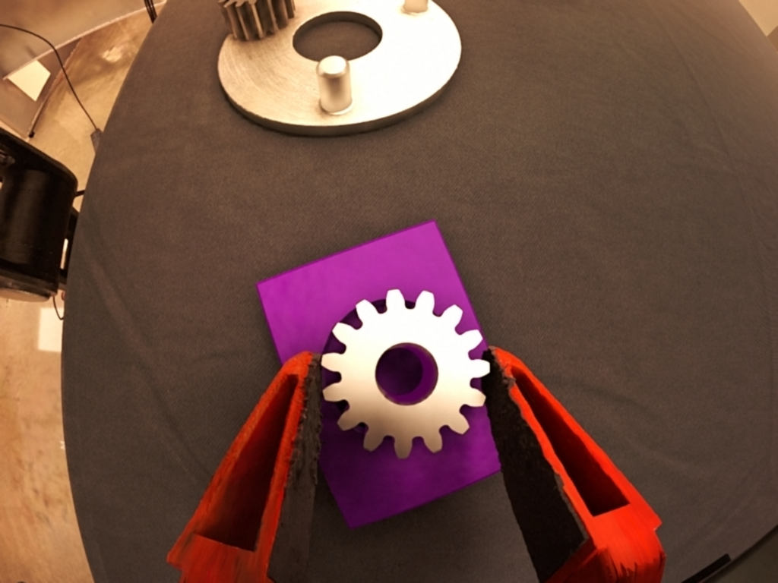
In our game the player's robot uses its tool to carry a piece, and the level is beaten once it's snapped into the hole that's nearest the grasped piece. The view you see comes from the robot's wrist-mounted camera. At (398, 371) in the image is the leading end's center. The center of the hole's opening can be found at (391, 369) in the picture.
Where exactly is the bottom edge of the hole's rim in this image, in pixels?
(391, 440)
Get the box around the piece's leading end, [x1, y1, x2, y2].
[331, 304, 465, 437]
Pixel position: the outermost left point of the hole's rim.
(319, 368)
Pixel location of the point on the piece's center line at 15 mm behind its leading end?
(403, 372)
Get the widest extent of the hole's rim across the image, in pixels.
142 px
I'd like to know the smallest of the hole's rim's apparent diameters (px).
140 px
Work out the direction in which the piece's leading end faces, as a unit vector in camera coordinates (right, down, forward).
[-0.05, 0.20, 0.98]
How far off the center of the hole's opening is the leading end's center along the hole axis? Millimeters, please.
Can't tell exactly from nearly end-on: probably 1 to 13 mm. A look from the side would settle it.
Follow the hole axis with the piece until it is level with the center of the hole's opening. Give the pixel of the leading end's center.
(398, 371)
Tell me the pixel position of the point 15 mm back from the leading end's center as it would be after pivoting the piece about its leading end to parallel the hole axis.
(402, 372)
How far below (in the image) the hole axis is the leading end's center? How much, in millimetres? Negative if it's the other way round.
0.5
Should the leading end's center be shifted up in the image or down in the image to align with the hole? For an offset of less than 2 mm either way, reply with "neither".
neither
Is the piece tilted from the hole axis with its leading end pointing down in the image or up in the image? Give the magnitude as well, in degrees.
0°
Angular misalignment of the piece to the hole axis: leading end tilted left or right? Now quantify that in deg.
0°
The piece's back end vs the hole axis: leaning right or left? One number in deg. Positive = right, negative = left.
0
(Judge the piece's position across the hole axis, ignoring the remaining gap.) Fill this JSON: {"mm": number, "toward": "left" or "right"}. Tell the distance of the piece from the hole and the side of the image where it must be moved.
{"mm": 2.1, "toward": "left"}
